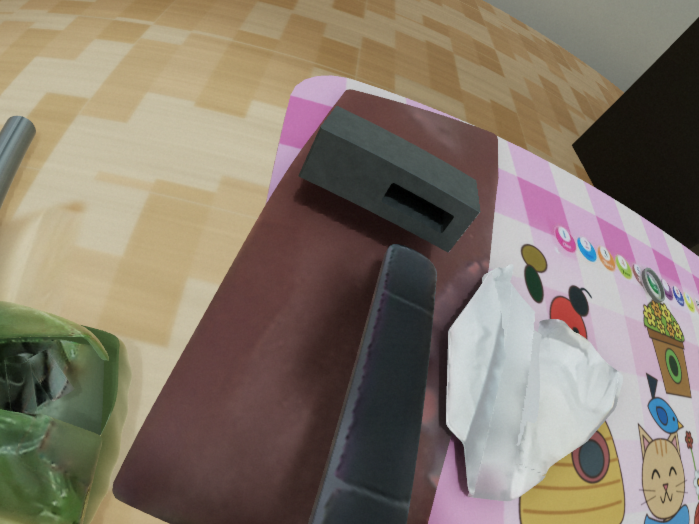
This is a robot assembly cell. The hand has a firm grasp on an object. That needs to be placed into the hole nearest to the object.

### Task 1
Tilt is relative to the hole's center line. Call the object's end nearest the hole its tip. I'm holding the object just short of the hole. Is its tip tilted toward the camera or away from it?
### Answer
Away from the camera.
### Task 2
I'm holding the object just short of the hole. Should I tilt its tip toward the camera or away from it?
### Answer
Toward the camera.
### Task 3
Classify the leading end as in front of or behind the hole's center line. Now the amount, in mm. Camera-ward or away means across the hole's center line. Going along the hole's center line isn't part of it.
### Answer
16.6 mm behind
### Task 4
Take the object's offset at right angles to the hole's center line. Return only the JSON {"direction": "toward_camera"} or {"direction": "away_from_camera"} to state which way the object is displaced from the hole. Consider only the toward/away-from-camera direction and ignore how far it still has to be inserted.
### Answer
{"direction": "away_from_camera"}
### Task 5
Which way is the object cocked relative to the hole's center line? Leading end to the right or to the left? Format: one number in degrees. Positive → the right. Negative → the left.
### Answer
1
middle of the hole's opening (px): (417, 208)
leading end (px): (413, 253)
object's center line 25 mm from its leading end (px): (406, 292)
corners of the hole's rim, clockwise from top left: (392, 182), (454, 216), (441, 234), (380, 201)
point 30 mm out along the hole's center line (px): (412, 257)
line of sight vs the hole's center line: 29°
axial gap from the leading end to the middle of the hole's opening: 4.0 mm
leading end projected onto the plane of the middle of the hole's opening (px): (413, 247)
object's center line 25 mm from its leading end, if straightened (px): (407, 297)
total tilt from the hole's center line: 4°
